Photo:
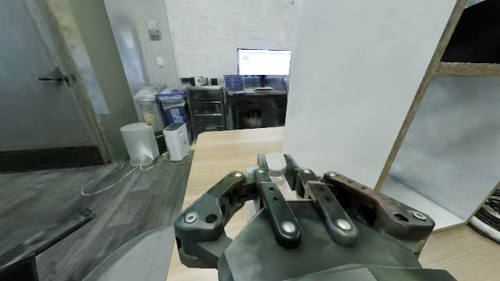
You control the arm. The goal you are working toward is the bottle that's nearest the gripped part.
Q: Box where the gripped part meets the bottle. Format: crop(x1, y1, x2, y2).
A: crop(220, 120, 320, 220)
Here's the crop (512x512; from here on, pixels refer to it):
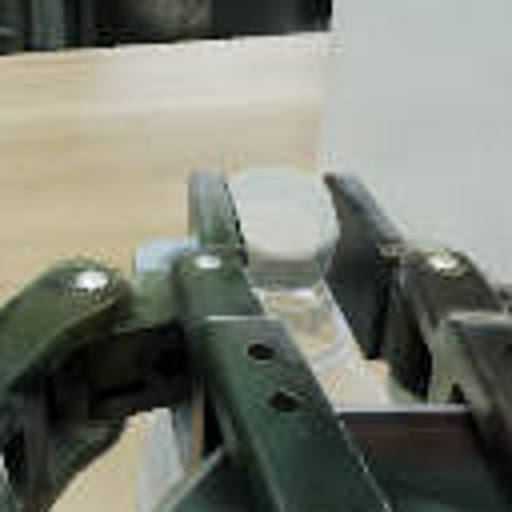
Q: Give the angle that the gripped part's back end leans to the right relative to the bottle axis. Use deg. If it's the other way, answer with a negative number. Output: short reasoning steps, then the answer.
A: Bottom at (273, 242)
10 mm back along its center line: (279, 211)
If it were straight, that would be at (276, 202)
The difference has a component of 3.8 px to the right
At about 4.93 px/mm, that's 3.8 / 4.93 = 0.8 mm
Its back end leans asin(0.8 / 10) = 5° that way, so its bottom points to the left
Answer: 5
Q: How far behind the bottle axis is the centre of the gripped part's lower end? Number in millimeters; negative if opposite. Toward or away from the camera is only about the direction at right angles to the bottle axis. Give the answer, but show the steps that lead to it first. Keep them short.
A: Bottom at (273, 242), bottle at (289, 282)
Gap along the axis ≈ 11.5 mm
Pushed straight on, it lands at (269, 286)
Its miss has a component of 7.2 px toward the viewer
Scale that way ≈ 2.78 px/mm
Offset = 7.2 / 2.78 = 2.6 mm
Answer: -2.6
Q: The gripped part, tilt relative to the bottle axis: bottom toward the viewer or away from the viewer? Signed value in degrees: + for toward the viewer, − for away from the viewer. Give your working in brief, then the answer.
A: Bottom at (273, 242)
10 mm back along its center line: (279, 211)
If it were straight, that would be at (276, 202)
The difference has a component of 6.9 px toward the viewer
At about 2.53 px/mm, that's 6.9 / 2.53 = 2.7 mm
Its back end leans asin(2.7 / 10) = 16° that way, so its bottom points away from the viewer
Answer: -16
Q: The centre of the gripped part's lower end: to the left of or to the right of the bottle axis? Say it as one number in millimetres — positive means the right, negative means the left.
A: -4.2
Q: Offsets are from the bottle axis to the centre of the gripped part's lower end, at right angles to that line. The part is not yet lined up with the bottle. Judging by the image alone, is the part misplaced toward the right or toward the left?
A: Toward the left
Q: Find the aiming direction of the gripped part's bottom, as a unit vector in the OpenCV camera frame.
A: [-0.03, 0.76, 0.65]
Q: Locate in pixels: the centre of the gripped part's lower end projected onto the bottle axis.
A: (293, 238)
